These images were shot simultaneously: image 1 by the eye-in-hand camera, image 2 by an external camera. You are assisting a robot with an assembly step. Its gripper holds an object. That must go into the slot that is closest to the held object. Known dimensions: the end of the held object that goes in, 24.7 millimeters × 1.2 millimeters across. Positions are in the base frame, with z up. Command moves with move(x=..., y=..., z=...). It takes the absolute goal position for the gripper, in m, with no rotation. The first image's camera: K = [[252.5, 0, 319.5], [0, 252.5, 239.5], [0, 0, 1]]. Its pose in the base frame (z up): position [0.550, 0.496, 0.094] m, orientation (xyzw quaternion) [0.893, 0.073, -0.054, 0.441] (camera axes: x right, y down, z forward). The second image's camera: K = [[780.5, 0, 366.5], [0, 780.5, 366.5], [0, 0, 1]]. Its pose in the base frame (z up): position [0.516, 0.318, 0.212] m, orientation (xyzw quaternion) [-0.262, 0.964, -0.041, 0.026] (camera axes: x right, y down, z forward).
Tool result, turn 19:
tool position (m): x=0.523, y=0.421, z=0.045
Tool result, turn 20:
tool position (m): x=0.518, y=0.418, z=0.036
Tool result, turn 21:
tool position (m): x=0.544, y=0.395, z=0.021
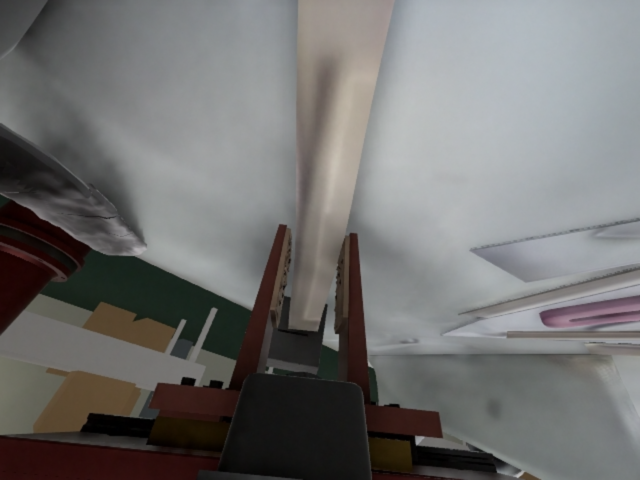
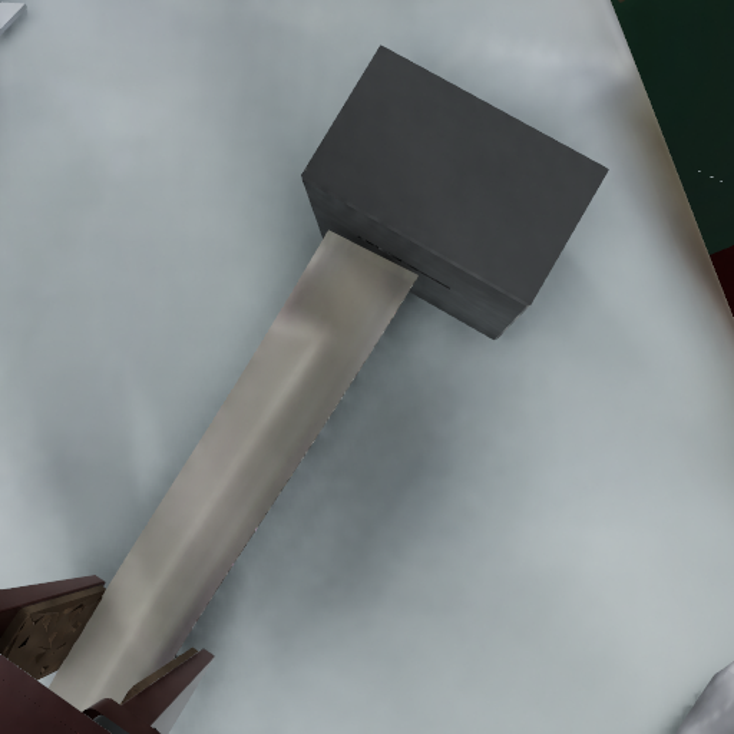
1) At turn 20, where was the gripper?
x=0.518, y=0.418, z=0.036

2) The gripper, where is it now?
x=0.544, y=0.395, z=0.021
